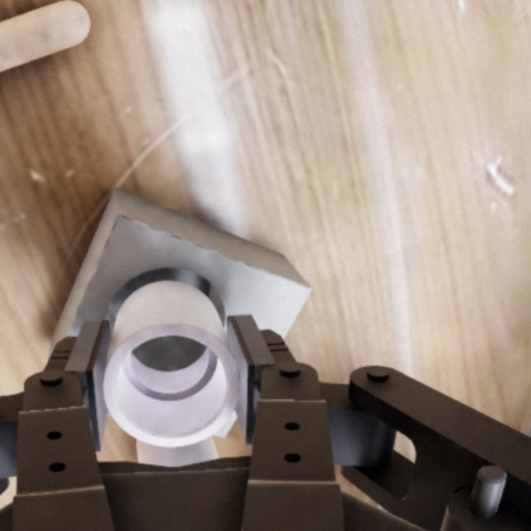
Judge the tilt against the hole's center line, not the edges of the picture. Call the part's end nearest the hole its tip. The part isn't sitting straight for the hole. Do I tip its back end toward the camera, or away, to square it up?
Away
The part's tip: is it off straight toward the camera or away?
Away, by 12°.
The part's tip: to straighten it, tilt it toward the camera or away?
Toward, by 12°.
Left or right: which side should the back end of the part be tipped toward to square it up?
Right
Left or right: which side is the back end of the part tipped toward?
Left
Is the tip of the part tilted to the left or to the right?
The tip is tilted to the right.
